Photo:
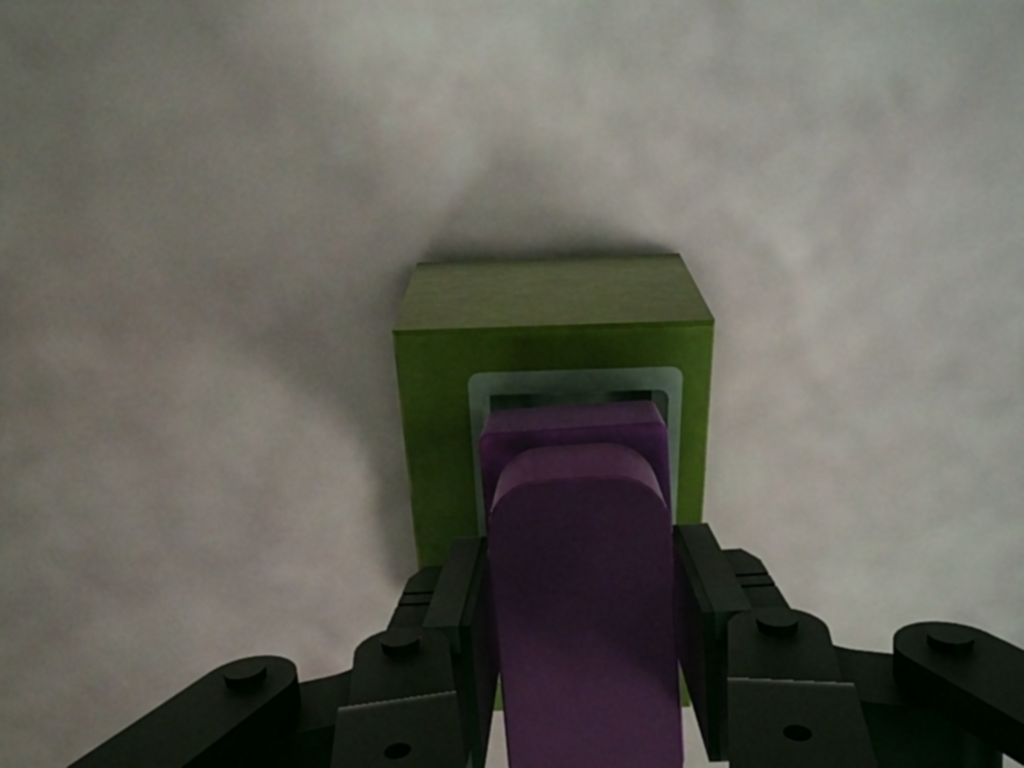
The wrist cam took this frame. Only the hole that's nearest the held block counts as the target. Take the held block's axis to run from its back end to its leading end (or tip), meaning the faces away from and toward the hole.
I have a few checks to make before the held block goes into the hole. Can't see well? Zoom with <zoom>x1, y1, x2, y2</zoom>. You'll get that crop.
<zoom>260, 138, 890, 768</zoom>
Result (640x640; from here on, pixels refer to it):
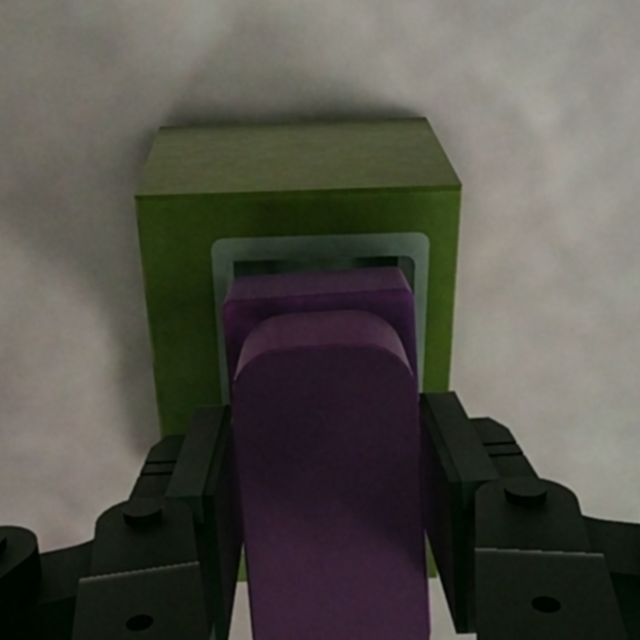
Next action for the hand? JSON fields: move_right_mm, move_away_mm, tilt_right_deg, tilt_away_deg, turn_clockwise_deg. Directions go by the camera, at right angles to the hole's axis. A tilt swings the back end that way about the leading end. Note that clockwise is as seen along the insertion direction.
{"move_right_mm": -0.6, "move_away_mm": 2.1, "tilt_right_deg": 1, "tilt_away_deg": 15, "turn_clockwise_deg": 3}
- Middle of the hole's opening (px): [321, 408]
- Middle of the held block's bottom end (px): [327, 435]
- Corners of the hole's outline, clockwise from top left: [225, 261], [415, 255], [404, 534], [242, 537]
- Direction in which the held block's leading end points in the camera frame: [0.06, -0.19, 0.98]
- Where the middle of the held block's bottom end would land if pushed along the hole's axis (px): [323, 399]
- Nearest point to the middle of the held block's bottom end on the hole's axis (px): [325, 444]
